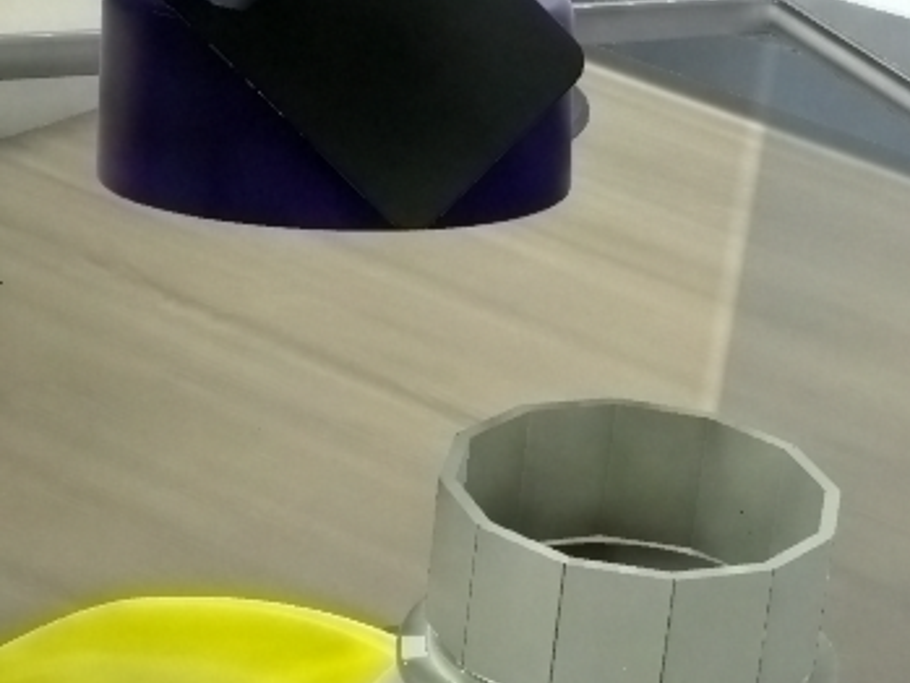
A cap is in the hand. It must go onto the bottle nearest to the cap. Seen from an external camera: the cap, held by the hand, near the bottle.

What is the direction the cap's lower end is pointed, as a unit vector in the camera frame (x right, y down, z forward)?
[-0.08, 0.97, 0.24]
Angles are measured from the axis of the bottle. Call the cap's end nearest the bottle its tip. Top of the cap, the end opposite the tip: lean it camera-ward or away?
Camera-ward
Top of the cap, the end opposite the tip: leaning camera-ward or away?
Away
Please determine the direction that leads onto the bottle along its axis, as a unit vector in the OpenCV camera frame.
[-0.15, 0.91, 0.38]
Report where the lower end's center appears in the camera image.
x=335, y=181
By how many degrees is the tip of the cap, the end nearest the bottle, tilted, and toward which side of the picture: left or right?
3° to the right
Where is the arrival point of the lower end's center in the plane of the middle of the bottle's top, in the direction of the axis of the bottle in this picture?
x=316, y=404
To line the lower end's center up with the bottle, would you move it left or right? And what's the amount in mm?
30 mm right
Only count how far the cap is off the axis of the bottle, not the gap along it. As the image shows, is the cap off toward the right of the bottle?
No
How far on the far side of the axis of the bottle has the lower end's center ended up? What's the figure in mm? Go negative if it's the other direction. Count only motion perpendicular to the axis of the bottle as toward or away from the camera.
10
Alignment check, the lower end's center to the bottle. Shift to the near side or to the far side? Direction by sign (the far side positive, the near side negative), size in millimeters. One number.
-10
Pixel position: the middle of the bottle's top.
x=643, y=483
